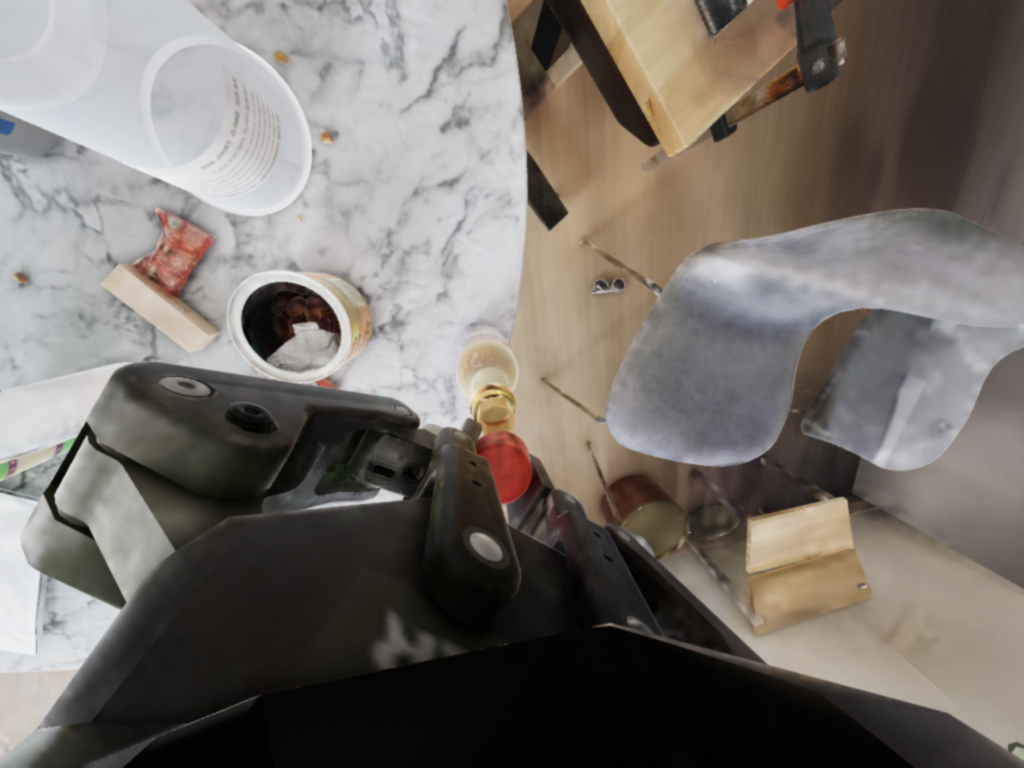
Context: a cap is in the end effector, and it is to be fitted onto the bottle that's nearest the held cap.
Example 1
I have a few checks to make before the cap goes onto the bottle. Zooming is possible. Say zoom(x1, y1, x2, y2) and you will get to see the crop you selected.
zoom(440, 360, 590, 510)
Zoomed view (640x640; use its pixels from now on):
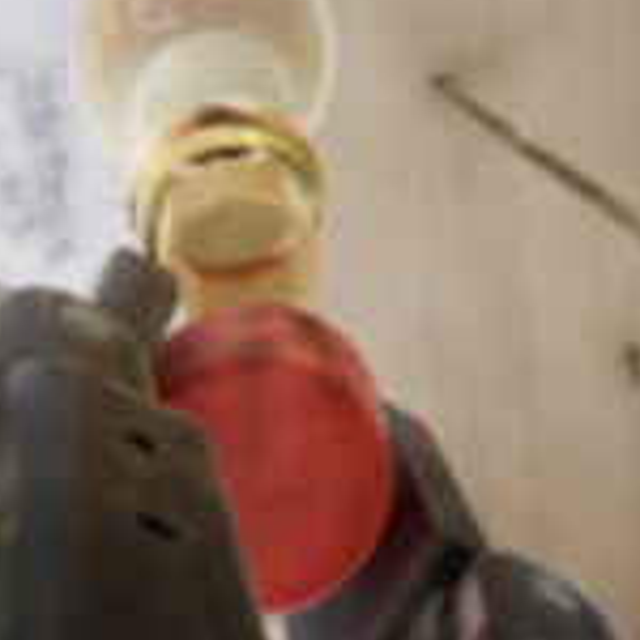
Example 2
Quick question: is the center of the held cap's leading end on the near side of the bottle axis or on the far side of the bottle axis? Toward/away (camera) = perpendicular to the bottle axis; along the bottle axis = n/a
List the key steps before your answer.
Leading end at [254, 423], bottle at [240, 261]
Gap along the axis ≈ 34.0 mm
Pushed straight on, it lands at [229, 269]
Its miss has a component of 6.7 px to the far side
Scale that way ≈ 7.59 px/mm
Offset = 6.7 / 7.59 = 0.9 mm
Answer: far side
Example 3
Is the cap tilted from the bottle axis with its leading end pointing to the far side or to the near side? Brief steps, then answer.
If it were straight, the cap would be seen about 32° from end-on
It's seen about 26° from end-on
Its rear end leans 32 - 26 = 6° to the near side, so its leading end points to the far side
Answer: far side
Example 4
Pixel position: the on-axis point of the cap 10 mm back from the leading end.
[254, 474]
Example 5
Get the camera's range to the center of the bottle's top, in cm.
15.9 cm
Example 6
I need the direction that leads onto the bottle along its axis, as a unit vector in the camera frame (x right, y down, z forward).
[-0.13, -0.31, 0.94]
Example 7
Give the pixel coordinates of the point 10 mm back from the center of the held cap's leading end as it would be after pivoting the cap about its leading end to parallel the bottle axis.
[264, 484]
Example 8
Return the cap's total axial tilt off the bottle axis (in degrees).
8
